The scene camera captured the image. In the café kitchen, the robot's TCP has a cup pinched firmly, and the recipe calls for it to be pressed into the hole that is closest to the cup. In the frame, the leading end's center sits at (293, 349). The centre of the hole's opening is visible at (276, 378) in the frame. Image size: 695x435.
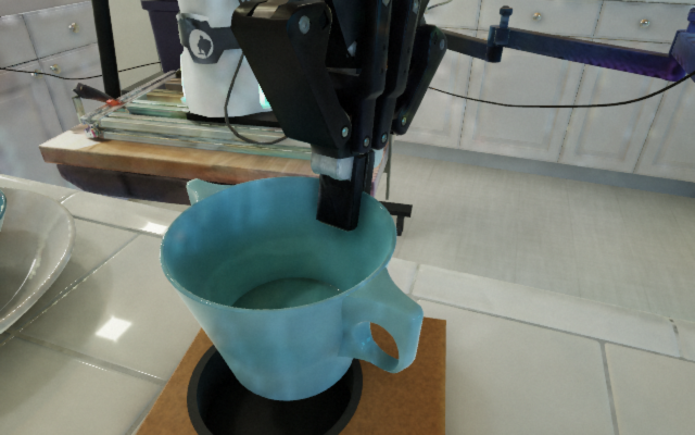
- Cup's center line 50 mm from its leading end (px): (285, 271)
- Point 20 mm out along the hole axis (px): (273, 349)
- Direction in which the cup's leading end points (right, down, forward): [0.01, 0.84, 0.54]
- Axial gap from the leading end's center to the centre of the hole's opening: 0.001 m
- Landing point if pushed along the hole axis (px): (293, 350)
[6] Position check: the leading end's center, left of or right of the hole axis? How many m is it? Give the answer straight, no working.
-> Right, 0.009 m
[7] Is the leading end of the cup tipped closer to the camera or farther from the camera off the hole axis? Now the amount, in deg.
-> 0 degrees
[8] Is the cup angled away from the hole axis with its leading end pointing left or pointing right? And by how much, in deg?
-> Right, 1 degree
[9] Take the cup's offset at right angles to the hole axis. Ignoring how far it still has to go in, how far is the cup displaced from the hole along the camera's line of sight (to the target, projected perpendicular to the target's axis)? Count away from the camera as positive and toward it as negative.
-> +15 mm
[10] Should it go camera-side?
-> Yes.
